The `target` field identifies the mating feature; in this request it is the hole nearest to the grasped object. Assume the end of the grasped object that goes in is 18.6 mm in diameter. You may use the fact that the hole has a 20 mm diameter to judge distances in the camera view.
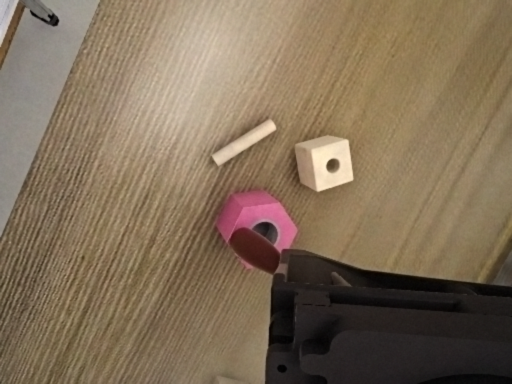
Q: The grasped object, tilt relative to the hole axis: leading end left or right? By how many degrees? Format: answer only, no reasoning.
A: 10 deg left
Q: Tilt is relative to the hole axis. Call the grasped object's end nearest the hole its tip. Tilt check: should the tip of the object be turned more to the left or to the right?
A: right
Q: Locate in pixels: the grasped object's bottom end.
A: (241, 239)
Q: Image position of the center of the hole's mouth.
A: (263, 236)
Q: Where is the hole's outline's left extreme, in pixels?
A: (248, 238)
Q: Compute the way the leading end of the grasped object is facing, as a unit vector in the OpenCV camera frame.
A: [-0.47, -0.23, 0.85]
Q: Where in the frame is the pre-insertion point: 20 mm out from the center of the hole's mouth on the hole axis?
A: (274, 248)
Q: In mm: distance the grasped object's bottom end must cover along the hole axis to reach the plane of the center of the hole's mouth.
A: 1 mm
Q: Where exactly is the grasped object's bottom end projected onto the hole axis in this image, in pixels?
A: (264, 237)
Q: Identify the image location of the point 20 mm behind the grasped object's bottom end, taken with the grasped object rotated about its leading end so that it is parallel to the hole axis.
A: (250, 252)
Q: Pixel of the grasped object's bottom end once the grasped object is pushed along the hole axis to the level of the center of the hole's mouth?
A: (241, 238)
